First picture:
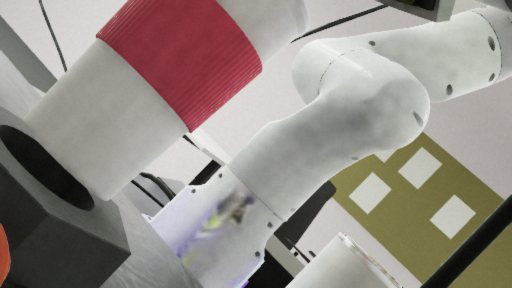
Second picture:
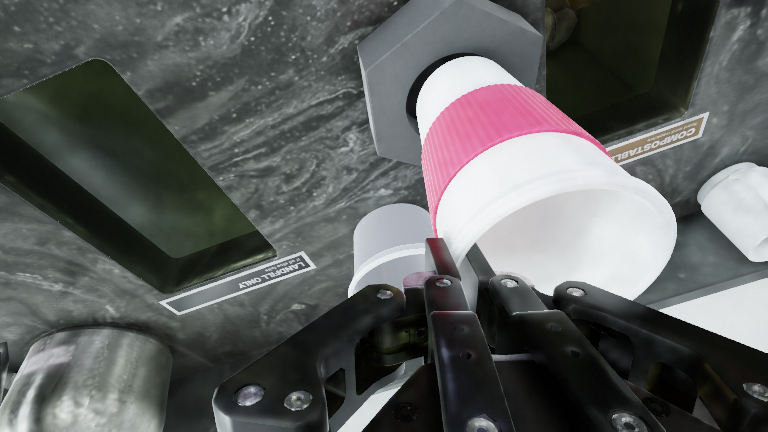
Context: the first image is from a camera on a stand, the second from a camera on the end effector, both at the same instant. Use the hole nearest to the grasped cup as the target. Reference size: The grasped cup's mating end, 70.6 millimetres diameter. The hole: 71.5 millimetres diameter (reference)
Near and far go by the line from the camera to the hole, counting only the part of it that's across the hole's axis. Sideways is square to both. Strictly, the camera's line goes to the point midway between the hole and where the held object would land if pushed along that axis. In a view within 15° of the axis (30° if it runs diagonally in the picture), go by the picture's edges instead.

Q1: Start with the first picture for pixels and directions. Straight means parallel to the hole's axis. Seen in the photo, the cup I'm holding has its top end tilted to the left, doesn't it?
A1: No
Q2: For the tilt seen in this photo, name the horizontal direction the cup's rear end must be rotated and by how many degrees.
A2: Left, 2°
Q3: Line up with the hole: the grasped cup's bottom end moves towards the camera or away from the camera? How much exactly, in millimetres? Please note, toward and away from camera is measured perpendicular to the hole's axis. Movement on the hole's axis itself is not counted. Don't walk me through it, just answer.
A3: Away, 1 mm
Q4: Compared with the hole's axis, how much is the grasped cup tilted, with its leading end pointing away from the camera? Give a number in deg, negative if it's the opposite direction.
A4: -8
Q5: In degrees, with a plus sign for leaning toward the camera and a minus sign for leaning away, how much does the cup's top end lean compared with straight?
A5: -8°
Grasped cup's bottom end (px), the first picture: (64, 161)
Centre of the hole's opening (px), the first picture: (48, 167)
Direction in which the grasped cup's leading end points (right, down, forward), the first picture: [-0.70, 0.70, -0.13]
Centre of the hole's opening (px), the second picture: (454, 101)
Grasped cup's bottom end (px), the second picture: (463, 104)
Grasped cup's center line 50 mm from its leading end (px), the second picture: (482, 138)
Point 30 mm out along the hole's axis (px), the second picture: (467, 124)
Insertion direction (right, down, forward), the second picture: [-0.17, -0.71, 0.68]
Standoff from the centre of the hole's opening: 9 mm
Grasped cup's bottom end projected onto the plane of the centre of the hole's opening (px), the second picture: (459, 97)
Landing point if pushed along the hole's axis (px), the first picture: (53, 173)
